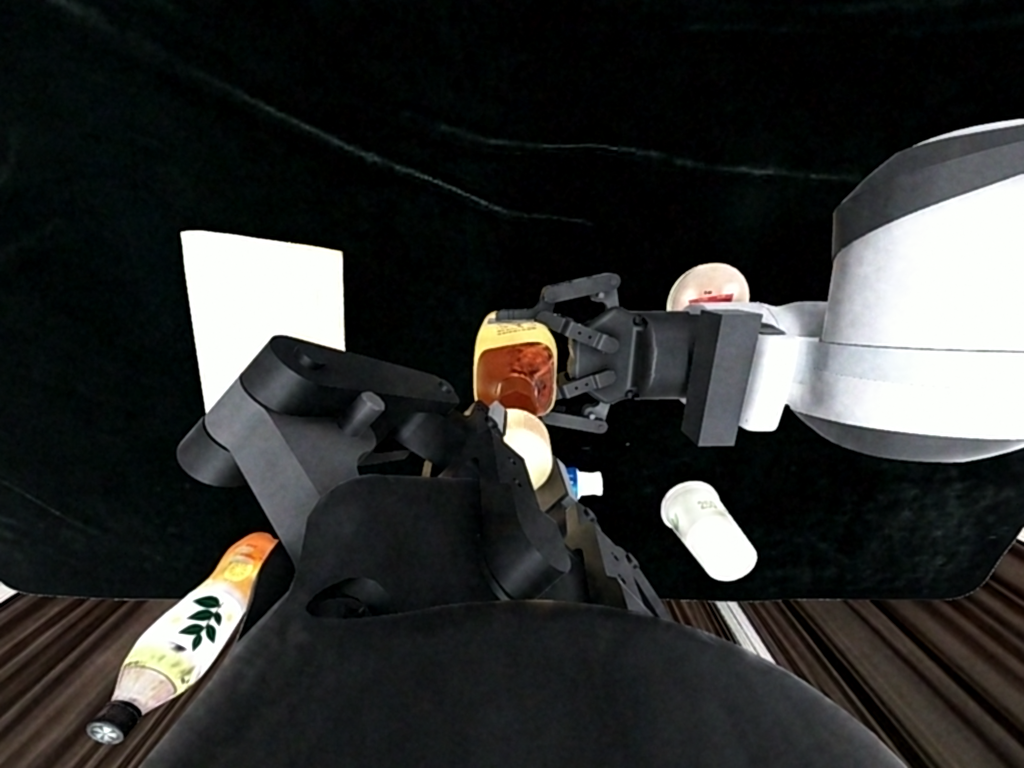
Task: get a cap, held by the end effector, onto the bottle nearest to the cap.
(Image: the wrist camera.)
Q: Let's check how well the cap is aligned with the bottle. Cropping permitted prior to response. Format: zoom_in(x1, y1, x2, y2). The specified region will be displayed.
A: zoom_in(440, 370, 590, 520)
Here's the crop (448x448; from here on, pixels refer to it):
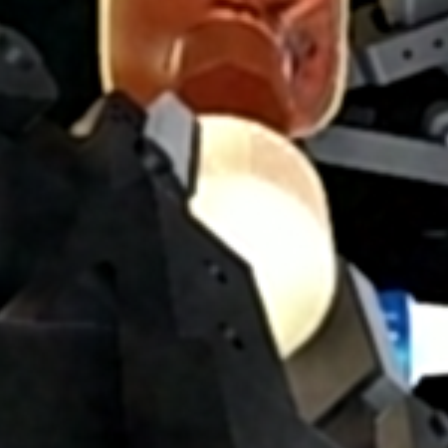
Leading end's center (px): (226, 208)
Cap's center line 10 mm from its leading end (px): (225, 232)
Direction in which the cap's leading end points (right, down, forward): [0.02, -0.21, 0.98]
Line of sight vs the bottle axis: 23°
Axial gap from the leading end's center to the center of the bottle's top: 27 mm
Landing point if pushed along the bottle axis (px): (224, 138)

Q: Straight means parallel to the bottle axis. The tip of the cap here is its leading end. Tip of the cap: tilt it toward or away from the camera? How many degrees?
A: Toward, 7°

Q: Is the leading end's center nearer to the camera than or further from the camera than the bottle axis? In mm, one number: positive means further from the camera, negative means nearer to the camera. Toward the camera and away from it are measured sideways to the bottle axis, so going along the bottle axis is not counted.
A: 4

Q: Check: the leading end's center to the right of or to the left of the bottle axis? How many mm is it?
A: 0 mm
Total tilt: 7°
